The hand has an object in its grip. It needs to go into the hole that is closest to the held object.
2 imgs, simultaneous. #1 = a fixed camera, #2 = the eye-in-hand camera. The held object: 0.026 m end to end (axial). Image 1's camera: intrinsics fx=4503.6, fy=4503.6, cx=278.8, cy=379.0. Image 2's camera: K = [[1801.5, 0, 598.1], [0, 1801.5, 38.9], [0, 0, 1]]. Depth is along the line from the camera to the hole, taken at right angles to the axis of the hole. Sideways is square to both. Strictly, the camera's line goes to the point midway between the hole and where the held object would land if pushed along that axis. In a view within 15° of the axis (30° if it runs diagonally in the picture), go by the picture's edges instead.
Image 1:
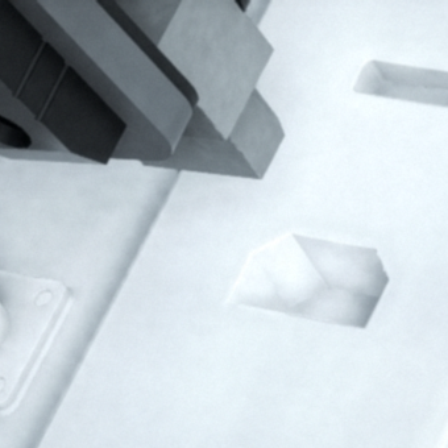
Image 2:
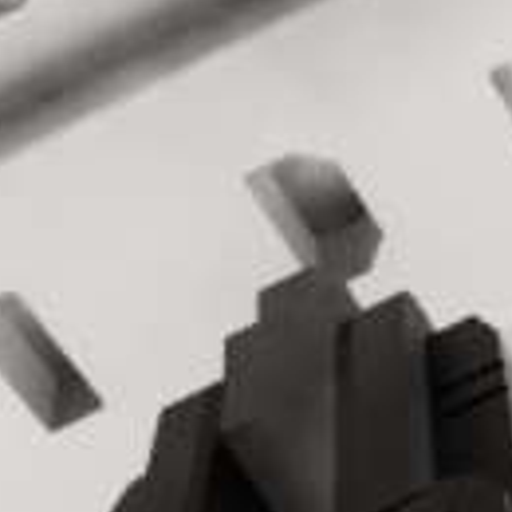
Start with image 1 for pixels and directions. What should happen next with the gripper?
Swing the object's back end 3° to the right and 4° toward the viewer, pivoting on its leading end. Move the object 0.2 cm toward the viewer. Then slide it straight in.
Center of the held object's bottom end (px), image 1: (217, 142)
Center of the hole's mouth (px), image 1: (312, 277)
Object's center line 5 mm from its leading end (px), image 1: (196, 115)
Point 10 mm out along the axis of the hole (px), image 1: (278, 227)
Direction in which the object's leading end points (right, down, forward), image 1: [0.45, 0.55, 0.70]
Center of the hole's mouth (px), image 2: (319, 218)
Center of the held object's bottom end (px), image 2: (332, 335)
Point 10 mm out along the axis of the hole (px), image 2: (324, 267)
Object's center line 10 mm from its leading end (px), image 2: (334, 390)
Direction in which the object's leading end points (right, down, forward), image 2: [-0.16, -0.38, 0.91]
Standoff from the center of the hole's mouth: 2.5 cm
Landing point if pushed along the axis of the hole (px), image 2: (320, 205)
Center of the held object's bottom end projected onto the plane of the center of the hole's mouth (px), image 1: (305, 269)
